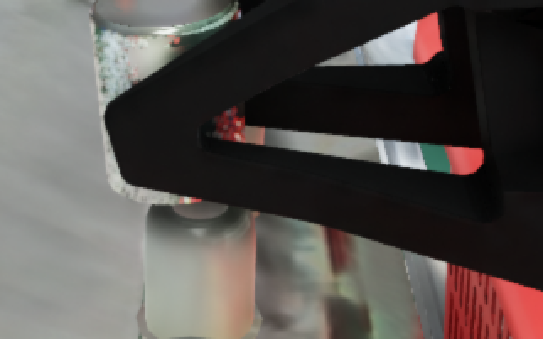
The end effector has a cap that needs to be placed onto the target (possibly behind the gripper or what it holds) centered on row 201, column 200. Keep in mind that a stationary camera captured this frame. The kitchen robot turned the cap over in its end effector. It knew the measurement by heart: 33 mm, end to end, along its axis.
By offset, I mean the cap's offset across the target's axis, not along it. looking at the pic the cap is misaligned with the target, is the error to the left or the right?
to the left
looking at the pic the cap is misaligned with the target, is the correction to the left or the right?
to the right
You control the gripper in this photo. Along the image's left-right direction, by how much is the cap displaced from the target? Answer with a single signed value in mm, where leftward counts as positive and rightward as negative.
+4.6 mm
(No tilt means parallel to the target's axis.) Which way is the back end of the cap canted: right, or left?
It's canted left.
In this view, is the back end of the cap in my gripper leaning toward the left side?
Yes
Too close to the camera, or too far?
Too far.
